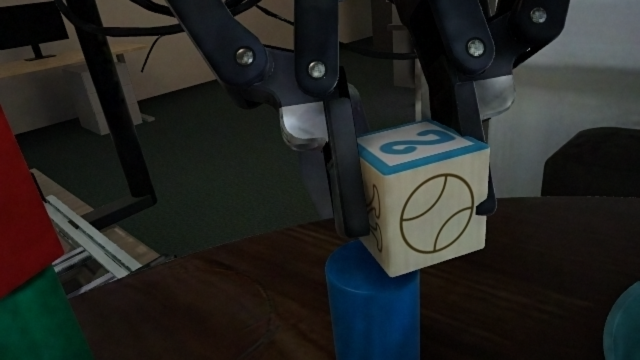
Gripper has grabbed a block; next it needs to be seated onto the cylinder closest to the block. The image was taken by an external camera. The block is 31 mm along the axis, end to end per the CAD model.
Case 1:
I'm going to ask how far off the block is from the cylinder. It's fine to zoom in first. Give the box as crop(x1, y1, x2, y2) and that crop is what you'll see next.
crop(230, 10, 580, 360)
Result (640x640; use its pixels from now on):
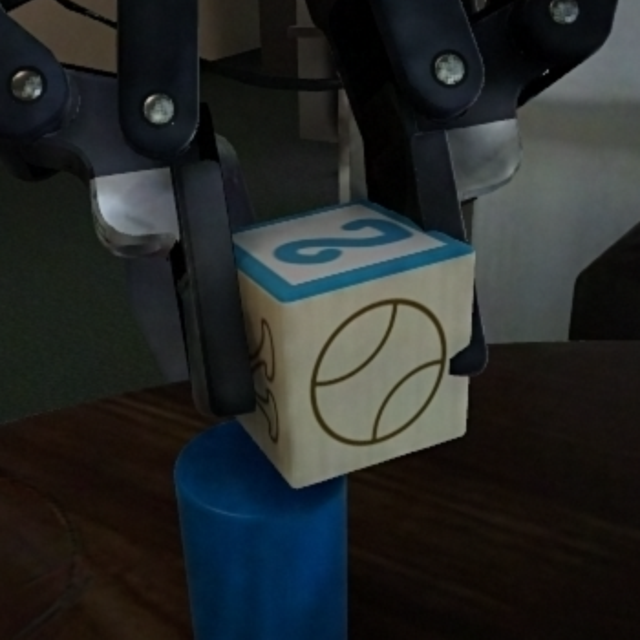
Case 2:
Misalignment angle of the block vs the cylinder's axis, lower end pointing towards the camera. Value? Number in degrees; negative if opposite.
1
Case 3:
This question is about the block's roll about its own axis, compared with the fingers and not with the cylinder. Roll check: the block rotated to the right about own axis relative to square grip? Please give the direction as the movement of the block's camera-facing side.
yes
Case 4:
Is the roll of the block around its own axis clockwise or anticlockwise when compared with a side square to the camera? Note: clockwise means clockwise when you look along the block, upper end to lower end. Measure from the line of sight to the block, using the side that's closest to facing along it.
anticlockwise
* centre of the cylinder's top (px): (258, 461)
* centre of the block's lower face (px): (334, 416)
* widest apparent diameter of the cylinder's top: 171 px
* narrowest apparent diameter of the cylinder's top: 104 px
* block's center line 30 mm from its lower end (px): (330, 246)
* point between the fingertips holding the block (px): (335, 394)
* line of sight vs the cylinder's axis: 53 degrees
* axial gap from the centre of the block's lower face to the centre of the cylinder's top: 8.2 mm
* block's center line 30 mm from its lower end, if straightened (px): (332, 247)
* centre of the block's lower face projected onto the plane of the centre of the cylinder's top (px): (335, 457)
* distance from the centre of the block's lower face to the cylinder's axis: 12.9 mm
